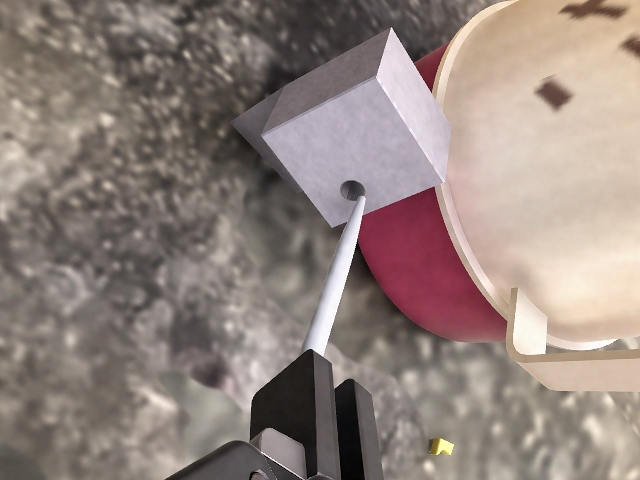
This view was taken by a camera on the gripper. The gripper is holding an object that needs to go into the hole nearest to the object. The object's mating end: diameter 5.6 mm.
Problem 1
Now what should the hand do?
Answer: Tilt the object's back end 2 degrees right and 7 degrees towards the camera, pivoting on its leading end. Move the object 3.6 mm left. Then push it straight in.
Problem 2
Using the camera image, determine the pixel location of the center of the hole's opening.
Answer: (352, 190)
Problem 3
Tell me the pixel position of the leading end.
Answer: (361, 198)
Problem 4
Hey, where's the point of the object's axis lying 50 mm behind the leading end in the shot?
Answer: (322, 319)
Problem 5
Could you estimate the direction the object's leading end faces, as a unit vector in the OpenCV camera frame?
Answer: [0.26, -0.71, 0.66]
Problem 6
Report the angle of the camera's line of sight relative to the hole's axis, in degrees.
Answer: 37 degrees
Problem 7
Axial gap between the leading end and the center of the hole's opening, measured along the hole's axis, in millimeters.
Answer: 2.9 mm
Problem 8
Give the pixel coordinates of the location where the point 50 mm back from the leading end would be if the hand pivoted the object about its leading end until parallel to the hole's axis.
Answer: (333, 308)
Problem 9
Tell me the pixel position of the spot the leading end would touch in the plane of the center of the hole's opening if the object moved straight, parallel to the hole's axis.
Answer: (363, 193)
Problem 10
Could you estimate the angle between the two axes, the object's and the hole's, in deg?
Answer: 7 degrees
